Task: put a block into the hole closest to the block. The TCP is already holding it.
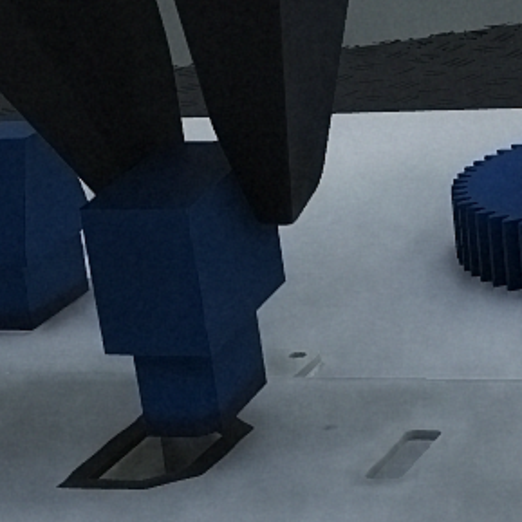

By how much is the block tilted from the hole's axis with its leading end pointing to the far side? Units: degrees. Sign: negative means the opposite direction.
4
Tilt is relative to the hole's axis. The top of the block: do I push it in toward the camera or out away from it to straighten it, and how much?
Out away from the camera, 4 degrees
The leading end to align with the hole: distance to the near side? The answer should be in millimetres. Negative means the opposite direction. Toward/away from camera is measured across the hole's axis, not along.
-2.2
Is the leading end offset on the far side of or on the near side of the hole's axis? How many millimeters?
Near side, 2.2 mm
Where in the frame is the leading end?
x=211, y=405
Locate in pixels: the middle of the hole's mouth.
x=164, y=449
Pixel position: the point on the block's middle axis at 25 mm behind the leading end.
x=175, y=182
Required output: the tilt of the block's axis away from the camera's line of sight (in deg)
68°
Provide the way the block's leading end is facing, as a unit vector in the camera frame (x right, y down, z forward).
[0.13, 0.89, 0.44]
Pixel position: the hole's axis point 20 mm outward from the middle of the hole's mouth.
x=138, y=271
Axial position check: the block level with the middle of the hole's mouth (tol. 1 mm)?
No
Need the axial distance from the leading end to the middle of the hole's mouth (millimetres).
4.9 mm
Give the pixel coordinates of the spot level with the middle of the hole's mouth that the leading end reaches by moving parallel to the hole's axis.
x=217, y=448
